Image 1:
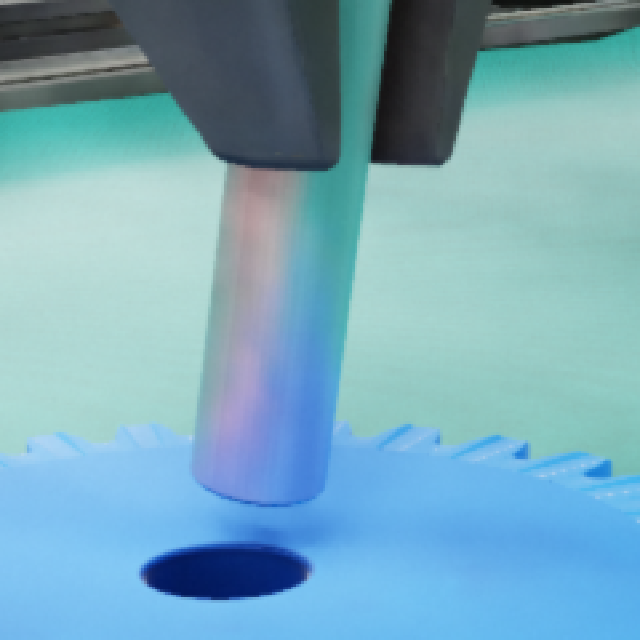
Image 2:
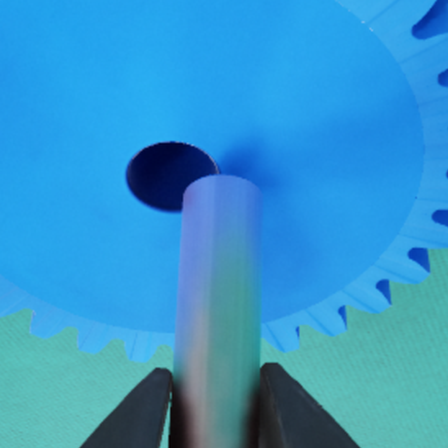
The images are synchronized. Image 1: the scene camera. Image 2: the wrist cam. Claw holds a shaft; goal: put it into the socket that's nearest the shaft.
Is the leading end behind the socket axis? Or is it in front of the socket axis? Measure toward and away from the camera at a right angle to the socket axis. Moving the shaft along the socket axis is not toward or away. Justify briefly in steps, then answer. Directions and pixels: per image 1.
Image 1: leading end at (257, 479), socket at (226, 569)
Image 2: leading end at (223, 197), socket at (173, 179)
Let g be the gap along the axis, d the offset away from image 1's camera, and s the offset to the right in image 1
s ≈ 2.9 mm
In image 1 it looks 7.8 mm out along the axis: 0.95 g + 0.32 d = 7.8
In image 2 it looks 7.7 mm across the axis (right is positive): 0.79 d + 0.61 s = 7.7
Solving: g = 5.7 mm, d = 7.5 mm
Final answer: behind
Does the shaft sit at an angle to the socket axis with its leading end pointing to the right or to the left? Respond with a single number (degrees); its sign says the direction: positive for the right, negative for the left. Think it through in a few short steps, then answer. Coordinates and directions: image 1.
Leading end at (257, 479)
20 mm back along its center line: (284, 266)
If it were straight, that would be at (251, 257)
The difference has a component of 32.1 px to the right
At about 11.53 px/mm, that's 32.1 / 11.53 = 2.8 mm
Its tail end leans asin(2.8 / 20) = 8° that way, so its leading end points to the left
Final answer: -8
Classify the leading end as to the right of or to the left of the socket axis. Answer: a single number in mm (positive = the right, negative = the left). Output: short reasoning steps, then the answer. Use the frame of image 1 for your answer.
Leading end at (257, 479), socket at (226, 569)
Gap along the axis ≈ 5.7 mm
Pushed straight in, it lands at (259, 541)
Its miss has a component of 33.5 px to the right
Scale that way ≈ 11.46 px/mm
Offset = 33.5 / 11.46 = 2.9 mm
Final answer: +2.9
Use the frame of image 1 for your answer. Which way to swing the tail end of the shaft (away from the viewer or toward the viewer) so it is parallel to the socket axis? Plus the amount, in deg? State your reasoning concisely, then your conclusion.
If it were straight, the shaft would be seen about 73° from end-on
It's seen about 67° from end-on
Its tail end leans 73 - 67 = 6° toward the viewer, so its leading end points away from the viewer
Final answer: away, 6°
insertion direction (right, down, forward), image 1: [0.03, 0.99, 0.16]
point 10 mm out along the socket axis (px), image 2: (170, 225)
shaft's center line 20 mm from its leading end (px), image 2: (218, 312)
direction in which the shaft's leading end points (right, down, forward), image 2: [0.05, -0.89, 0.45]
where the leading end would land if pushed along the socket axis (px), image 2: (223, 171)
